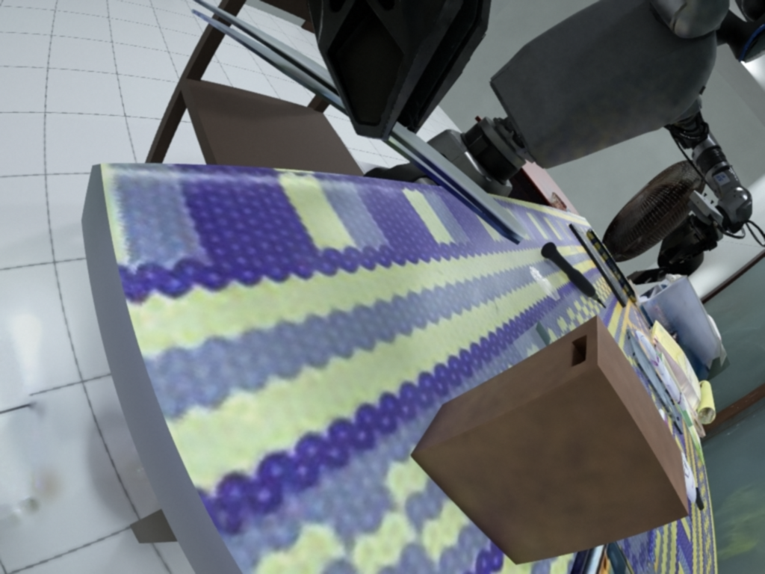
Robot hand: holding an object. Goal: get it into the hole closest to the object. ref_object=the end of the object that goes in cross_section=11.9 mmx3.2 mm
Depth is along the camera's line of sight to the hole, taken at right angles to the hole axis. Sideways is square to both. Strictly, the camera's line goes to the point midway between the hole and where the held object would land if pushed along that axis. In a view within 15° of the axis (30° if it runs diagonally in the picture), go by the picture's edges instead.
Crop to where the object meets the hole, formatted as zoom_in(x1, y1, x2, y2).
zoom_in(370, 40, 760, 430)
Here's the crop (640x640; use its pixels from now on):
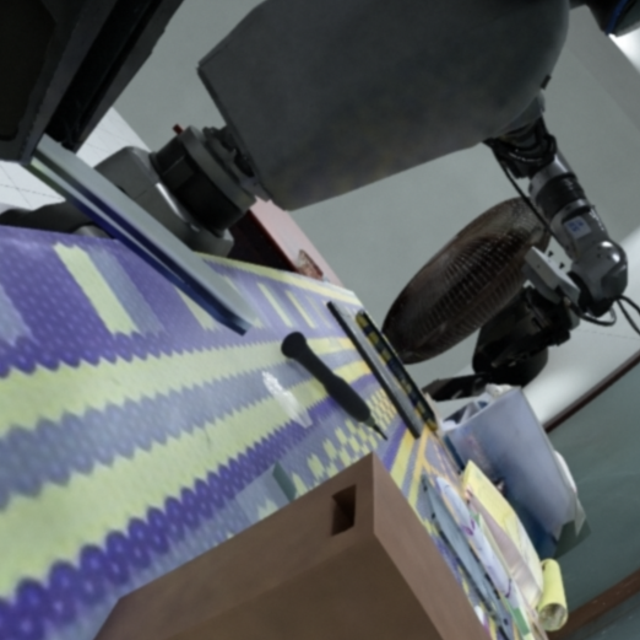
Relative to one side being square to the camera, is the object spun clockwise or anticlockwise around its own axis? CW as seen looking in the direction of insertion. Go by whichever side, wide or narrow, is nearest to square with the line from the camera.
clockwise
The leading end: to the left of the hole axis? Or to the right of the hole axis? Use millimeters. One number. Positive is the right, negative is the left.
+4.9
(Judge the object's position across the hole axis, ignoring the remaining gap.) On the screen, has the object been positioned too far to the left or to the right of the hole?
It has been positioned too far to the right.
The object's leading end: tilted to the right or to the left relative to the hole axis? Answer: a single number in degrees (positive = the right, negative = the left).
+9.4
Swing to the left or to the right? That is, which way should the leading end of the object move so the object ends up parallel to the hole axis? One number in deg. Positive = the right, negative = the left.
-9.4
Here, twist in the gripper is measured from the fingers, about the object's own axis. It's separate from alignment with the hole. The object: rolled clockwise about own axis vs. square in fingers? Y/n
no
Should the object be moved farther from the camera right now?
Yes
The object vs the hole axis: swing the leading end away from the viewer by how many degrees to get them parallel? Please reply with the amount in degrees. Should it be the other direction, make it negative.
+1.3
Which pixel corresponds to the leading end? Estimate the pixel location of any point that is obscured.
[251, 325]
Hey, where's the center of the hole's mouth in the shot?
[341, 509]
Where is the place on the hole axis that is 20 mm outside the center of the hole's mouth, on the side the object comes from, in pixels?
[259, 399]
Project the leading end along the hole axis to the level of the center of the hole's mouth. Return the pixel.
[384, 506]
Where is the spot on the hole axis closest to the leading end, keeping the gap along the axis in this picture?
[218, 346]
